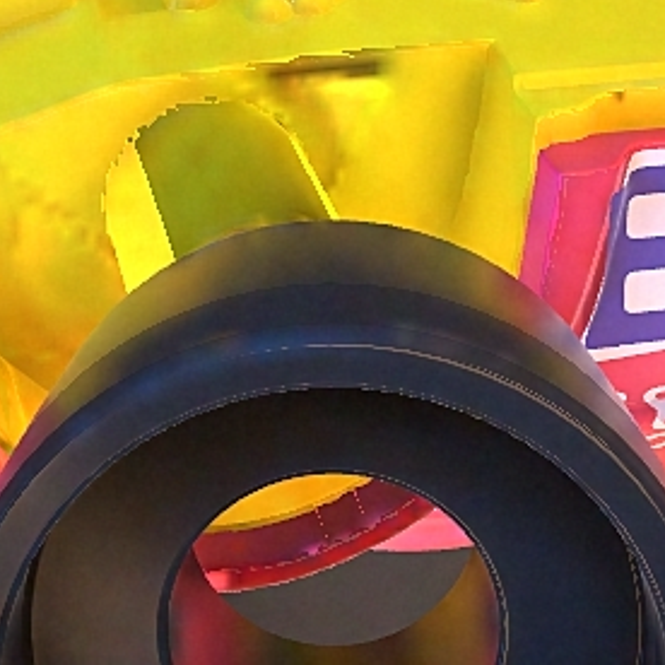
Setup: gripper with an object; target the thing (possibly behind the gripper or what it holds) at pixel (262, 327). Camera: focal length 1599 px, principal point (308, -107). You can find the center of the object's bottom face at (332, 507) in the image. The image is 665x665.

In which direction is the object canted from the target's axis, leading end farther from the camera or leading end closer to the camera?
Farther
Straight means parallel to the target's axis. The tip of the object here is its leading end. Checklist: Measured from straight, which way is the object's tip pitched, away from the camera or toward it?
The tip is pitched 15.2° away from the camera.
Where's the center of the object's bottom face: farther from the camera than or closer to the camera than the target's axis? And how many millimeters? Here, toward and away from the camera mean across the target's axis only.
Farther, 2.2 mm
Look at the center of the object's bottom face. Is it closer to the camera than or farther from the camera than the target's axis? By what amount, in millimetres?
Farther, 2.2 mm
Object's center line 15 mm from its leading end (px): (333, 629)
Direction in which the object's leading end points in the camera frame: [0.01, -0.14, 0.99]
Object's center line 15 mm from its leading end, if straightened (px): (395, 661)
